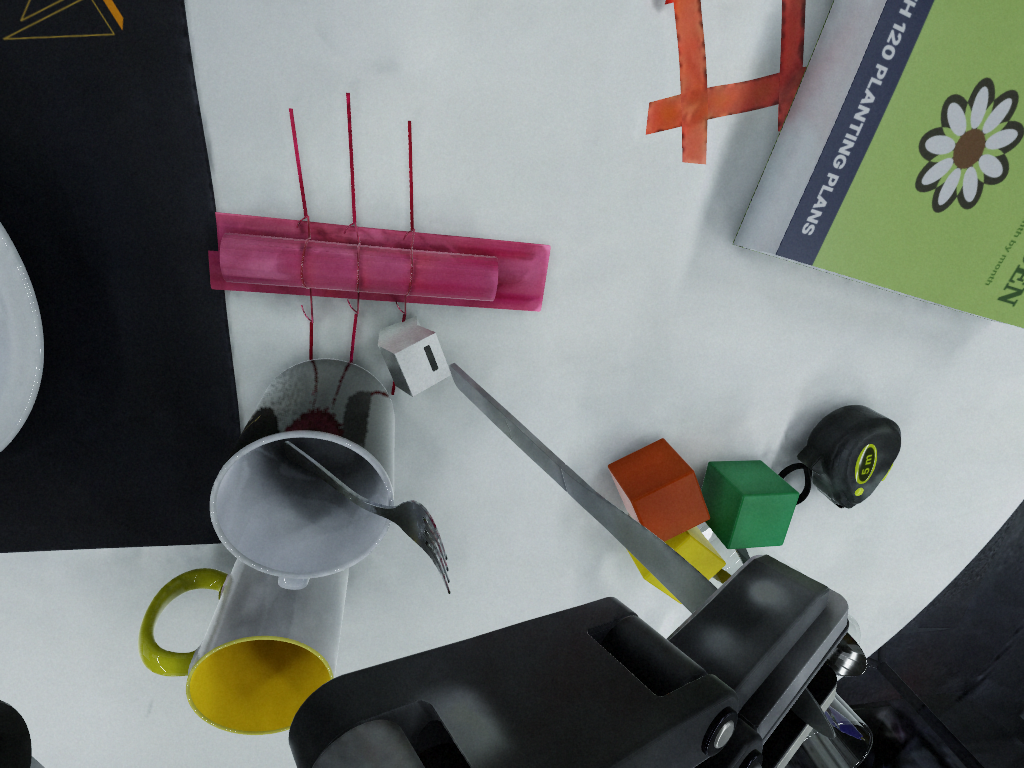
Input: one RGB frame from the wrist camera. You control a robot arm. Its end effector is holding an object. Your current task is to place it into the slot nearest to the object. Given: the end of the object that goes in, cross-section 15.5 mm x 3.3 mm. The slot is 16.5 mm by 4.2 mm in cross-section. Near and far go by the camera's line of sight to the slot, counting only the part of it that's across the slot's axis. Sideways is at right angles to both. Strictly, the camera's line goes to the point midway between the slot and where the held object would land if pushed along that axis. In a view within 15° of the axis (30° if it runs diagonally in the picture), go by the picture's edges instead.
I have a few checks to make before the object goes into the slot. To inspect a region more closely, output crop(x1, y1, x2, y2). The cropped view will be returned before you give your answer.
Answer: crop(400, 250, 570, 420)
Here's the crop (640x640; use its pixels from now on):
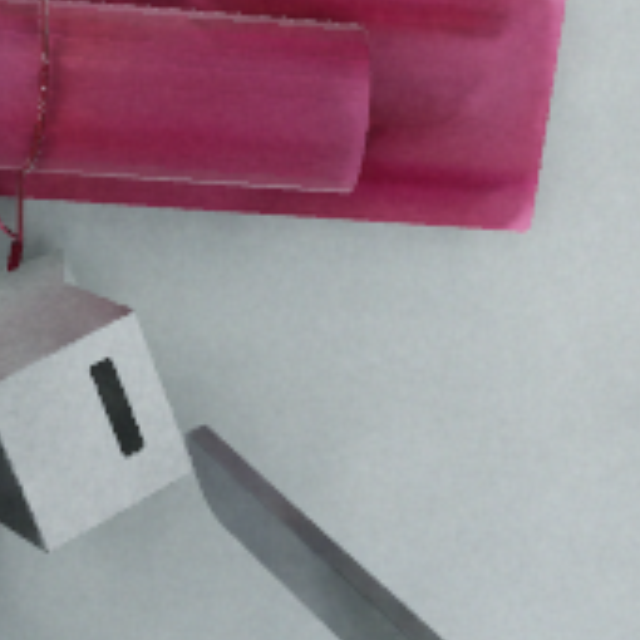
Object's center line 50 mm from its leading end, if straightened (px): (401, 565)
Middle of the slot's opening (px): (117, 408)
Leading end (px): (203, 465)
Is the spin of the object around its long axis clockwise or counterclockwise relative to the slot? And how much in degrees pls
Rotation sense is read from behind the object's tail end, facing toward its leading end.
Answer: Clockwise, 1°
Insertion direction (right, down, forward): [-0.57, -0.26, 0.78]
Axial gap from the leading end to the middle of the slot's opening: 30.8 mm
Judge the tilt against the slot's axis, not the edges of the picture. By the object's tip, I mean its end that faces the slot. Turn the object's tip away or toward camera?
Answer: toward
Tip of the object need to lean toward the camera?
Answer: Yes
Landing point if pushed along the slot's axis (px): (107, 417)
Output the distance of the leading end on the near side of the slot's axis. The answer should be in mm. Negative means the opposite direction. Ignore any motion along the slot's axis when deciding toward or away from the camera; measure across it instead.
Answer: +0.9
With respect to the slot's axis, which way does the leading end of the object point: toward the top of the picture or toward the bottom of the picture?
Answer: Up
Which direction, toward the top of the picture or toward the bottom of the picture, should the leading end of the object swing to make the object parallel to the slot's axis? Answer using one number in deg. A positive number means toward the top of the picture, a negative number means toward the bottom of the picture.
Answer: -7
